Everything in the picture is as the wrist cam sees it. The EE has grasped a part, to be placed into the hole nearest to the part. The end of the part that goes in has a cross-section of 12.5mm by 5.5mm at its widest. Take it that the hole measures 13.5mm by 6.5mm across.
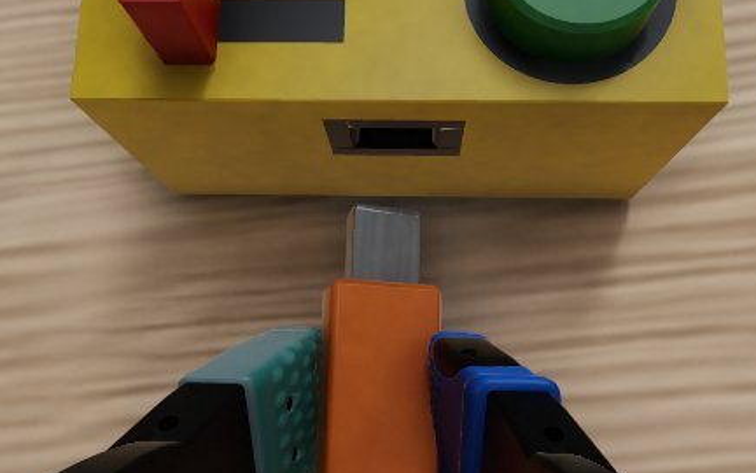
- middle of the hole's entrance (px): [394, 138]
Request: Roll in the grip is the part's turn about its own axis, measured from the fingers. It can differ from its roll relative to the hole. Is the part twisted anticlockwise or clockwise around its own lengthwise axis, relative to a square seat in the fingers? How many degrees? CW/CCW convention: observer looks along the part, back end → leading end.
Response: clockwise, 18°
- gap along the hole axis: 11.8 mm
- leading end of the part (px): [384, 209]
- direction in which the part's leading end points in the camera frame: [0.02, -0.99, 0.16]
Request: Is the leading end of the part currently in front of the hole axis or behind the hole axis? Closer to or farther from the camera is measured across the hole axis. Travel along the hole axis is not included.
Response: behind
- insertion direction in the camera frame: [0.02, -0.98, 0.17]
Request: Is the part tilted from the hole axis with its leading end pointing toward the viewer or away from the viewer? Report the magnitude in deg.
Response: toward, 1°
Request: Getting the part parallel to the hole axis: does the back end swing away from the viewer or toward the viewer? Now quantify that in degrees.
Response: toward, 1°
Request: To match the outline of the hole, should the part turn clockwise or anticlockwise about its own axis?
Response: anticlockwise
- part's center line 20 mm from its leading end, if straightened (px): [381, 318]
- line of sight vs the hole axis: 66°
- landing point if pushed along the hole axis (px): [385, 147]
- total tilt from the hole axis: 1°
